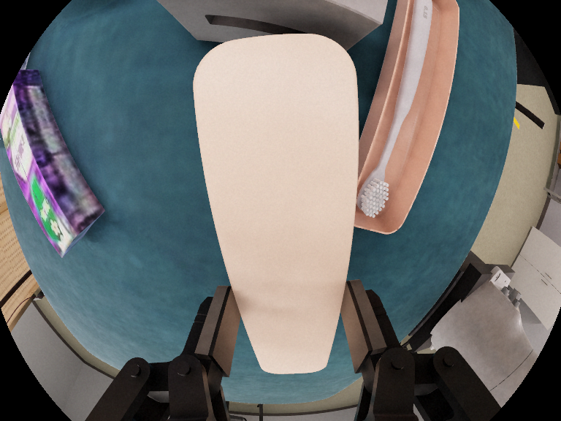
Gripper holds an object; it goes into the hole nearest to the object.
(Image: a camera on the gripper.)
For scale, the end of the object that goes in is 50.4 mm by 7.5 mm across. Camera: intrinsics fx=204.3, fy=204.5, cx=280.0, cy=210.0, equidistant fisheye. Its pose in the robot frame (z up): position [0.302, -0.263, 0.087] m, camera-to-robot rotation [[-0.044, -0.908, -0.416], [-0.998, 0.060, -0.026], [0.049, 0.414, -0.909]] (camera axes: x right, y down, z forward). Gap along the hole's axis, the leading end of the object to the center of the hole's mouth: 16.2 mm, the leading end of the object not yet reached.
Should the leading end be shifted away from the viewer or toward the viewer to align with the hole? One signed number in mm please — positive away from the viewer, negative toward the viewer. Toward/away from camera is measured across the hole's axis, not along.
27

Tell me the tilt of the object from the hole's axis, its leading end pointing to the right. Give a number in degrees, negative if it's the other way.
-20

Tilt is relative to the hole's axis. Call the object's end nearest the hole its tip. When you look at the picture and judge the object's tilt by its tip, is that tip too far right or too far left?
The tip is too far left.

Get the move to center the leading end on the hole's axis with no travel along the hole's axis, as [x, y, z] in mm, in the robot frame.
[2.4, 7.2, -26.3]

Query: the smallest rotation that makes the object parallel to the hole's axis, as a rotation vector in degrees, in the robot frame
[0, 0, -20]

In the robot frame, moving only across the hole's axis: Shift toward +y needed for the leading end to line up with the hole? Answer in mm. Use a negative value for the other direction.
7

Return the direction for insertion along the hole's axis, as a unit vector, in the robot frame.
[0.95, -0.32, 0.00]

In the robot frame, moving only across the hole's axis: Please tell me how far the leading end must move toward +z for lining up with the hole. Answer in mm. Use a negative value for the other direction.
-26

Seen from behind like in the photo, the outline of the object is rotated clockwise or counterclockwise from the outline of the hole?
counterclockwise
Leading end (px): [270, 38]
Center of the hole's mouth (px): [264, 27]
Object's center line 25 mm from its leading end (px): [276, 111]
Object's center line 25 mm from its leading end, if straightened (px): [247, 109]
